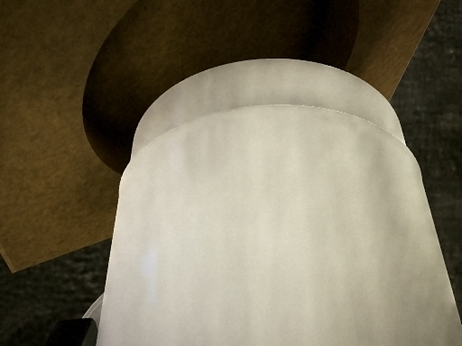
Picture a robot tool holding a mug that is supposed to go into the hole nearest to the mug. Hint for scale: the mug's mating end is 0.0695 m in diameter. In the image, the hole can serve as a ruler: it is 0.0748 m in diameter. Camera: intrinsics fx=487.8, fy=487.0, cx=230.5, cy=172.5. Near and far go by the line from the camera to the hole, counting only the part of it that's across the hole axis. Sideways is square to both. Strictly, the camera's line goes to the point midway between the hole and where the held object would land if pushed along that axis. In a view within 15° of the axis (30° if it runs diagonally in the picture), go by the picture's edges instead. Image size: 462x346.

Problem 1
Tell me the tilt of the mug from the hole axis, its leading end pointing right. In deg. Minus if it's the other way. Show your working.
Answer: Leading end at (265, 154)
30 mm back along its center line: (271, 262)
If it were straight, that would be at (330, 250)
The difference has a component of 54.5 px left
At about 4.48 px/mm, that's 54.5 / 4.48 = 12.2 mm
Its tail end leans asin(12.2 / 30) = 24° that way, so its leading end points right
So: 24
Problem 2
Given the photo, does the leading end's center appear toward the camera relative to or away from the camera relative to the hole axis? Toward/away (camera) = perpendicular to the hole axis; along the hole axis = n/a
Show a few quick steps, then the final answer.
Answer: Leading end at (265, 154), hole at (231, 86)
Gap along the axis ≈ 15.3 mm
Pushed straight in, it lands at (238, 113)
Its miss has a component of 26.0 px away from the camera
Scale that way ≈ 2.31 px/mm
Offset = 26.0 / 2.31 = 11.3 mm
So: Away
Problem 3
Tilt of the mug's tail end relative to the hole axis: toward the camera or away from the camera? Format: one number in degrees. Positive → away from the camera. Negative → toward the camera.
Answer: -12
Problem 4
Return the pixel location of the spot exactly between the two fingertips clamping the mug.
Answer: (273, 321)
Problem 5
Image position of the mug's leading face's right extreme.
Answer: (397, 116)
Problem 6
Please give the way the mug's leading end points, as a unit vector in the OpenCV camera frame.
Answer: [0.00, -0.82, 0.57]
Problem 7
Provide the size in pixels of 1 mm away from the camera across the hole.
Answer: 2.5
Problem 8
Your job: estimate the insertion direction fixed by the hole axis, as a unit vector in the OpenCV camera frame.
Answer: [-0.45, -0.74, 0.50]
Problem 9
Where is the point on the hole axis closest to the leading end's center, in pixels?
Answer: (261, 128)
